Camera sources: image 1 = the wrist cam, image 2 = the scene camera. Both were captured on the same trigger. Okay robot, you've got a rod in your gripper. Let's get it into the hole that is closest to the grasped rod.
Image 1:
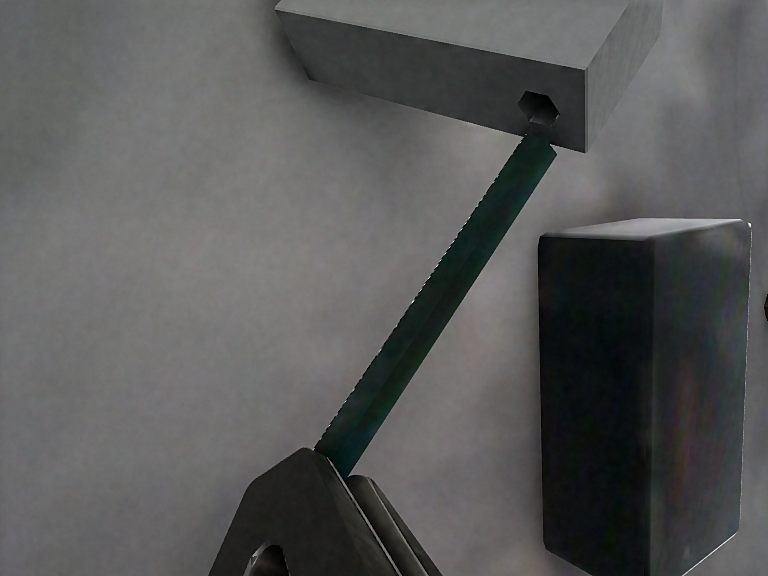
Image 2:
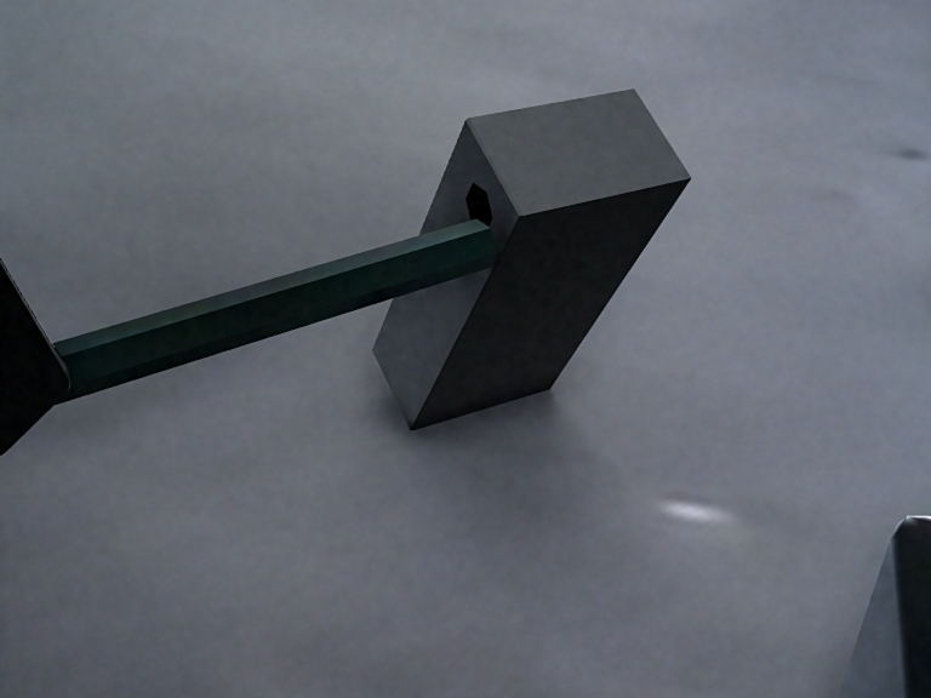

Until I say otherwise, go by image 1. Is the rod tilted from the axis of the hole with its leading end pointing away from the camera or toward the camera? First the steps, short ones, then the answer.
Leading end at [538, 148]
50 mm back along its center line: [393, 366]
If it were straight, that would be at [396, 365]
The difference has a component of 3.6 px away from the camera
At about 1.19 px/mm, that's 3.6 / 1.19 = 3.0 mm
Its back end leans asin(3.0 / 50) = 3° that way, so its leading end points toward the camera
=> toward
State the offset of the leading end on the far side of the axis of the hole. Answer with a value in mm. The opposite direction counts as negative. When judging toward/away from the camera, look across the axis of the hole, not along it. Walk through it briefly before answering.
Image 1: leading end at [538, 148], hole at [538, 108]
Image 2: leading end at [483, 243], hole at [479, 208]
Let g be the gap along the axis, d the offset away from image 1's camera, and s the offset to the right in image 1
s ≈ 4.0 mm
In image 1 it looks 5.9 mm out along the axis: 0.78 g + 0.62 d - 0.01 s = 5.9
In image 2 it looks 5.5 mm across the axis (down is positive): 1.0 d - 0.1 s = 5.5
Solving: g = 2.9 mm, d = 5.9 mm
=> 5.9
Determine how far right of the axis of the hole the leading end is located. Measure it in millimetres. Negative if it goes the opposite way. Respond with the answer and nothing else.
4.0
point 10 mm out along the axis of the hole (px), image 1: [511, 148]
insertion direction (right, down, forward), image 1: [0.54, -0.79, 0.29]
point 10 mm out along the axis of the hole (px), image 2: [424, 220]
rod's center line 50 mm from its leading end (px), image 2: [182, 334]
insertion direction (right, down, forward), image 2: [0.86, -0.24, 0.44]
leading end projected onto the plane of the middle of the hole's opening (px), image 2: [499, 239]
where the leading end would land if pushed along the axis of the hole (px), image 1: [545, 137]
